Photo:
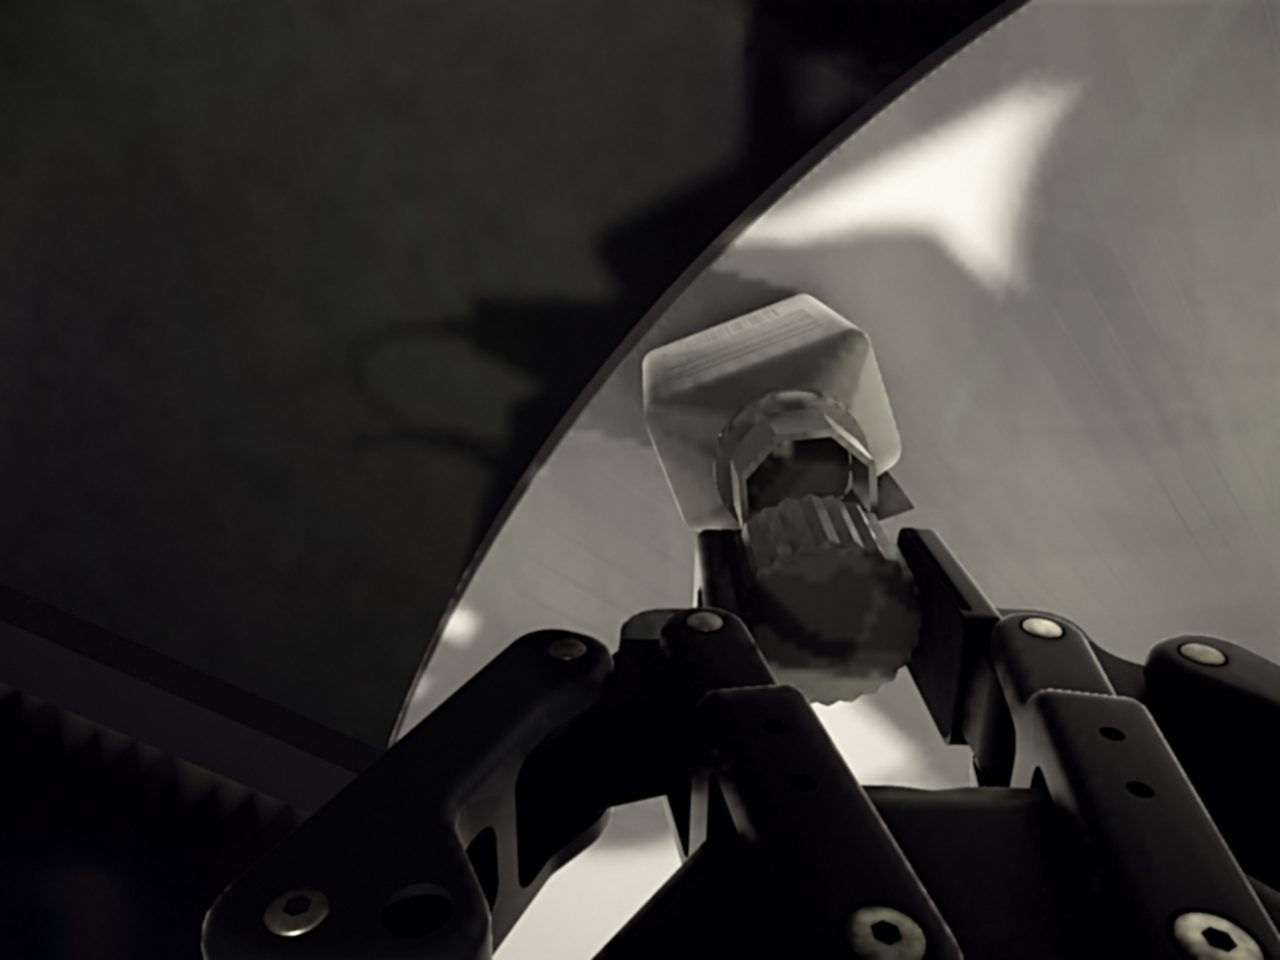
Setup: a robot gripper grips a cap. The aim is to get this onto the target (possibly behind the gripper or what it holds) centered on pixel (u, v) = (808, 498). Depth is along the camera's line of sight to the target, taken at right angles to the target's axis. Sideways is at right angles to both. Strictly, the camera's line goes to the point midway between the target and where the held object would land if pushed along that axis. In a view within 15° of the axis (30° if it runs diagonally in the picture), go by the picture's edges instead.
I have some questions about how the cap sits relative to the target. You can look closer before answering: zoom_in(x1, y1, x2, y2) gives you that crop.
zoom_in(580, 370, 990, 780)
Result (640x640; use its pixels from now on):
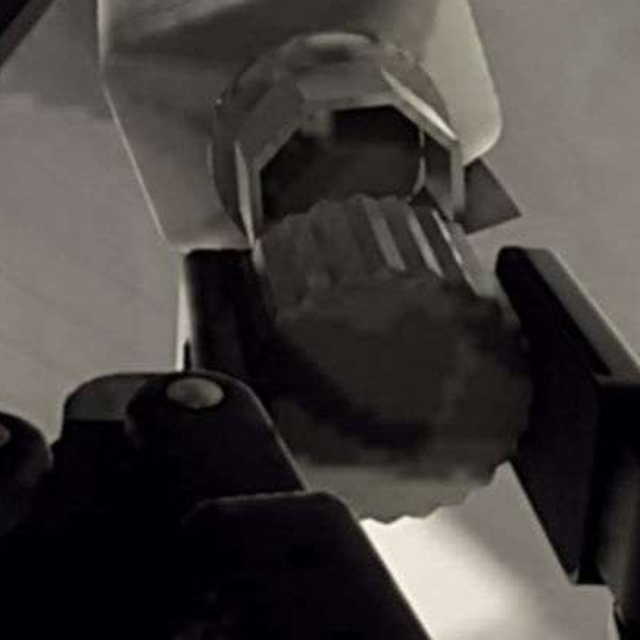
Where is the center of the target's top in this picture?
(357, 200)
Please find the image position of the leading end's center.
(358, 320)
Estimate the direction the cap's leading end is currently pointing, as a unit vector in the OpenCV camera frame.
[0.00, -0.38, 0.92]
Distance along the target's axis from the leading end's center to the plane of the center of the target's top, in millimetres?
5 mm
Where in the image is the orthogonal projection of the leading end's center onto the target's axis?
(365, 215)
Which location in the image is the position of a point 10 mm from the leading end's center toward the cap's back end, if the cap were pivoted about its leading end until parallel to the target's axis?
(374, 356)
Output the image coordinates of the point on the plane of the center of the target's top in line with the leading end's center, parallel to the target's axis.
(350, 302)
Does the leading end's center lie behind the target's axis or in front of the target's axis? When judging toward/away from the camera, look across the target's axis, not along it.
behind
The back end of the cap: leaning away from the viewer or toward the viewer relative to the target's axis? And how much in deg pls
4° away
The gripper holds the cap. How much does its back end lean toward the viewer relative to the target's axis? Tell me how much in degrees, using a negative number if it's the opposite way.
-4
